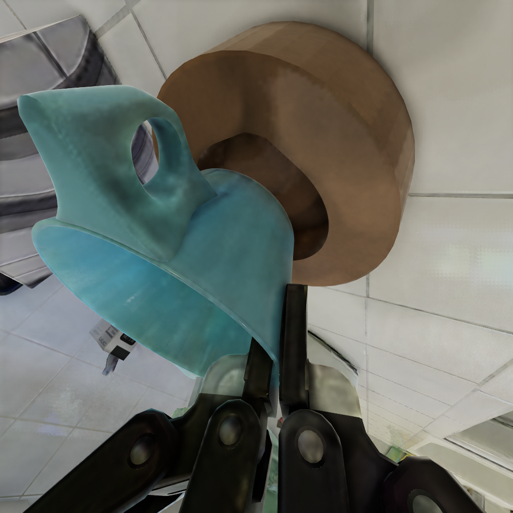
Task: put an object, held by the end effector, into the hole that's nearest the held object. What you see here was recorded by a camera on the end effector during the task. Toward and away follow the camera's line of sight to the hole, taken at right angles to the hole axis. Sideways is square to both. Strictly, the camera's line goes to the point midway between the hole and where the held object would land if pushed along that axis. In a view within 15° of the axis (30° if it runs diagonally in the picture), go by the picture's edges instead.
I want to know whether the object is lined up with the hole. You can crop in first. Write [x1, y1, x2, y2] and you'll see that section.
[90, 50, 390, 350]
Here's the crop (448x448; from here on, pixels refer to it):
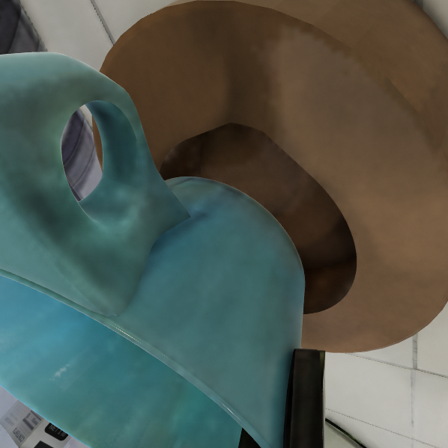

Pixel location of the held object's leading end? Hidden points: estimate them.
x=218, y=263

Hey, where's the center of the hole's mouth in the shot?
x=248, y=243

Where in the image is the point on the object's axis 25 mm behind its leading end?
x=184, y=308

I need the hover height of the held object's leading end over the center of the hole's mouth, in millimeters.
12

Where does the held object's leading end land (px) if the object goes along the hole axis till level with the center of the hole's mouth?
x=234, y=242

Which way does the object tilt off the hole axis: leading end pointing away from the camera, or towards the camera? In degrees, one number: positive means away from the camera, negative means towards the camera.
+11

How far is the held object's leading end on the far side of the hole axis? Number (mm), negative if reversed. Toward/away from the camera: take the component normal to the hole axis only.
+5

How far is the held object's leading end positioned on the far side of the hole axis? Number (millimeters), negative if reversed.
+5

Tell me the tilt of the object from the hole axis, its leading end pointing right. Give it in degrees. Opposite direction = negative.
0
